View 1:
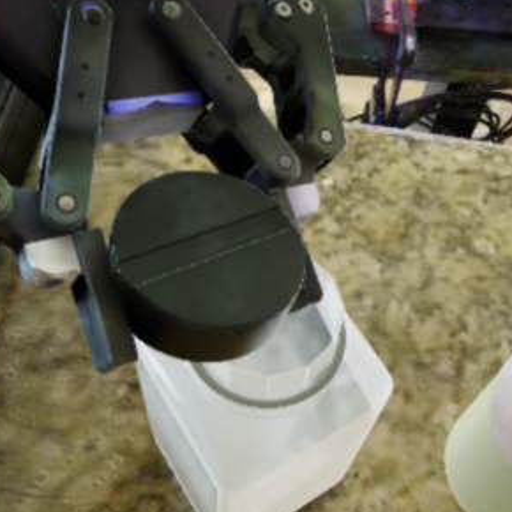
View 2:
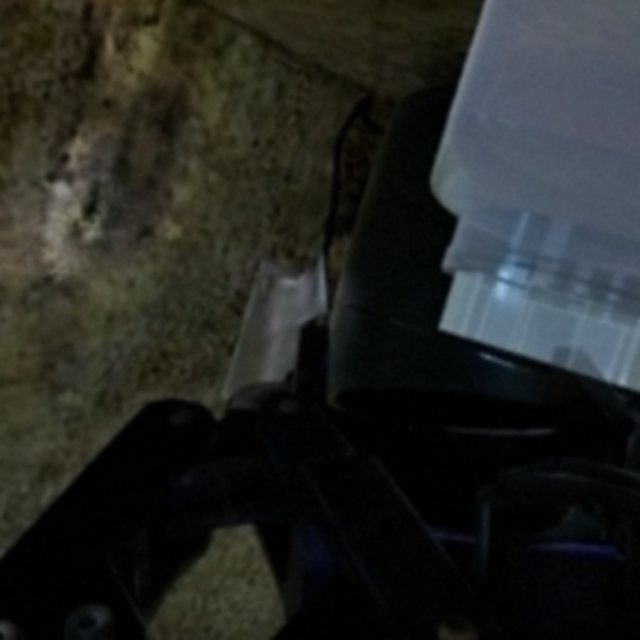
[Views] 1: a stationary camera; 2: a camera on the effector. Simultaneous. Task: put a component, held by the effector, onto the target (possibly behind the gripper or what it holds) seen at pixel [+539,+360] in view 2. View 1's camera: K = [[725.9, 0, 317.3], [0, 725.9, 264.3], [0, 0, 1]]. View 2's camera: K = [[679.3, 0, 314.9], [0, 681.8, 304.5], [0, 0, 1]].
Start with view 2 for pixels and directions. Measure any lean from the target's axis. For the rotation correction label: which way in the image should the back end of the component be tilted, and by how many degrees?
Left, 13°

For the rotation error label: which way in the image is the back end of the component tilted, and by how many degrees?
Right, 13°

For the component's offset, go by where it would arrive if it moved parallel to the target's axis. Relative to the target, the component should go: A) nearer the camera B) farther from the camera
B

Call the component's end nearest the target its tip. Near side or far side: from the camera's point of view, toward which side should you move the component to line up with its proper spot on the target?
Far side

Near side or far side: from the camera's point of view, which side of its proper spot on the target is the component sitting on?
Near side

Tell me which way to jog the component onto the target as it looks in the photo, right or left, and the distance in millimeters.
Right, 16.2 millimeters

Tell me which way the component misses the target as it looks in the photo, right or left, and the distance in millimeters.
Left, 16.2 millimeters
